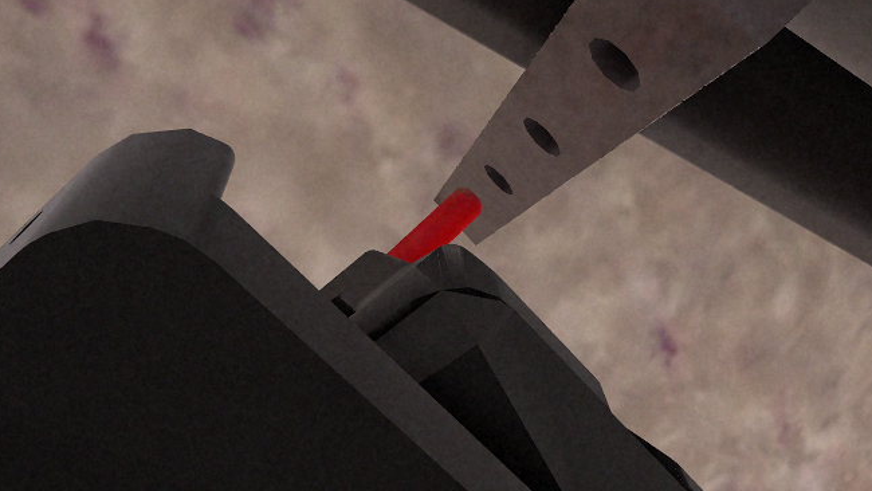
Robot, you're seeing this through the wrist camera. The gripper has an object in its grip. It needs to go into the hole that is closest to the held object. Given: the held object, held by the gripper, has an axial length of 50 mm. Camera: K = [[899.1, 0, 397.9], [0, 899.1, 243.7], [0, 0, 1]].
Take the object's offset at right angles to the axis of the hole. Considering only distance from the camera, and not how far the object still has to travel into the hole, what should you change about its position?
Move it farther from the camera
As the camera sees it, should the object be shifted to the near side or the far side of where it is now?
the far side
